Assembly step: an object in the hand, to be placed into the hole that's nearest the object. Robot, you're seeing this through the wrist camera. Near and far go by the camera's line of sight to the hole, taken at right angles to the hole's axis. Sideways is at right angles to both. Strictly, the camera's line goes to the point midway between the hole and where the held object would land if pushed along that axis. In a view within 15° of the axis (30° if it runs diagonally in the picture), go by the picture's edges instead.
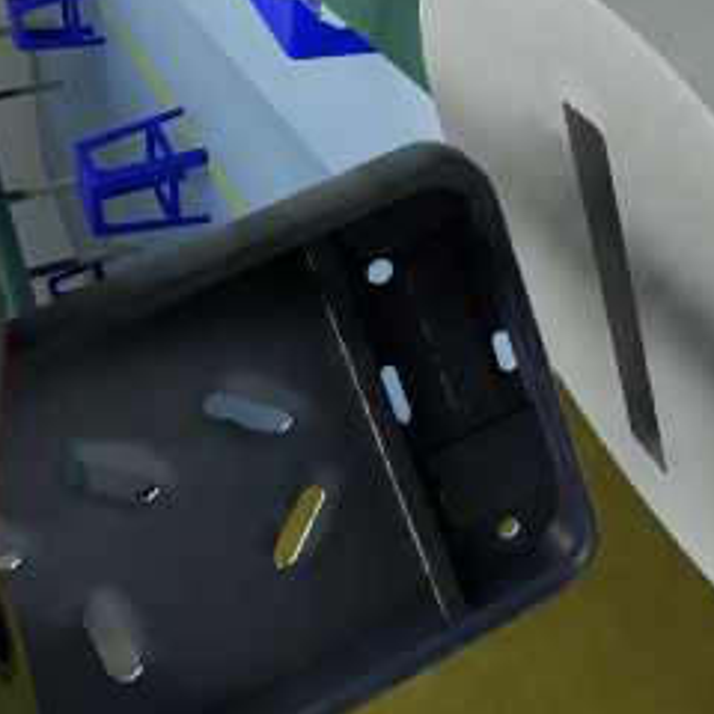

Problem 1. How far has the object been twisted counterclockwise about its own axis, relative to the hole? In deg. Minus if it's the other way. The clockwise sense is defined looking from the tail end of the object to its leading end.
15
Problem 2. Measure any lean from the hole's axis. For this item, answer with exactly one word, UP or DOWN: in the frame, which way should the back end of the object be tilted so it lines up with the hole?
DOWN
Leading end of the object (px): (540, 351)
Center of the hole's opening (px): (620, 307)
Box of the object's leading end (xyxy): [466, 143, 609, 544]
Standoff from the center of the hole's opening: 14 mm
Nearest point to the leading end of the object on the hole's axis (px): (539, 355)
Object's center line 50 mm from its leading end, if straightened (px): (230, 537)
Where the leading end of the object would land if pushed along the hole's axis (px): (621, 302)
